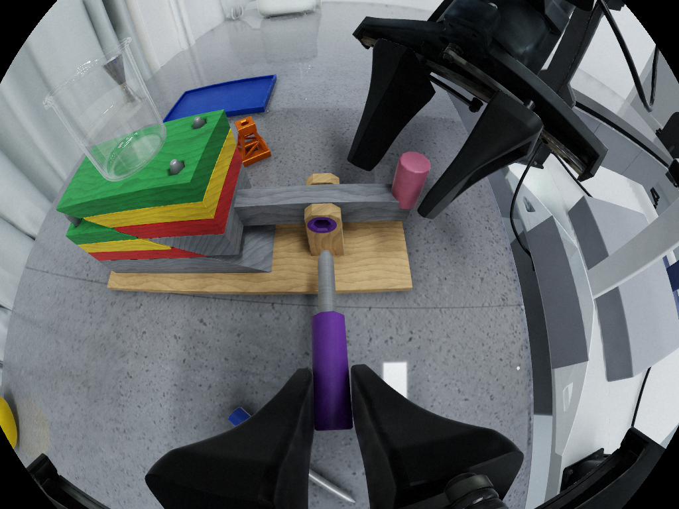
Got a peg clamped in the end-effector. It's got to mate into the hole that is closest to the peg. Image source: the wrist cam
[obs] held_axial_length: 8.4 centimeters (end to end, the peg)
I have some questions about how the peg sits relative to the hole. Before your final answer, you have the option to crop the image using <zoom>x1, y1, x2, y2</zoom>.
<zoom>240, 150, 410, 320</zoom>
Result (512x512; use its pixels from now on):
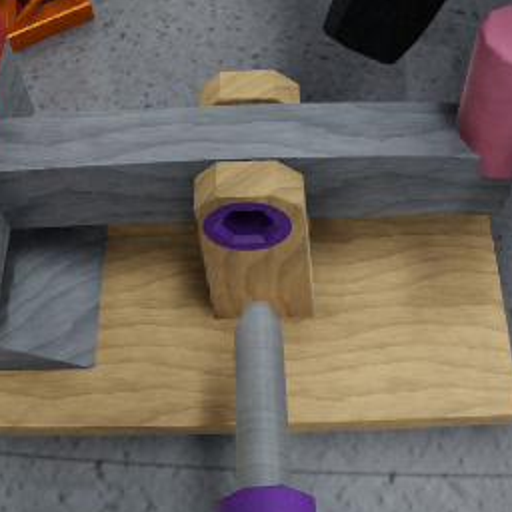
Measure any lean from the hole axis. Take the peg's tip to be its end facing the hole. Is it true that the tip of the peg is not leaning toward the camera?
Yes
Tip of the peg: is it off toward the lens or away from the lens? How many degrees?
Away from the lens, 11°
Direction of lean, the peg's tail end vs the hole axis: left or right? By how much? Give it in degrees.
right, 1°
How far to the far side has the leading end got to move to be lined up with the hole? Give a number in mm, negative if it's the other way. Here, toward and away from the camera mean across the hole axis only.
+8
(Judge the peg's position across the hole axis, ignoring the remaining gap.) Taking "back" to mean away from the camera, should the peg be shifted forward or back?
back
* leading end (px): (257, 307)
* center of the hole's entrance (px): (247, 226)
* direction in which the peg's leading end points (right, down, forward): [-0.06, -0.79, 0.61]
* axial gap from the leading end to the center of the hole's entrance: 22 mm
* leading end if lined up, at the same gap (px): (247, 328)
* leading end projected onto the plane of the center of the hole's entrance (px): (257, 202)
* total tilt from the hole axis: 11°
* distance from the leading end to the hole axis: 8 mm
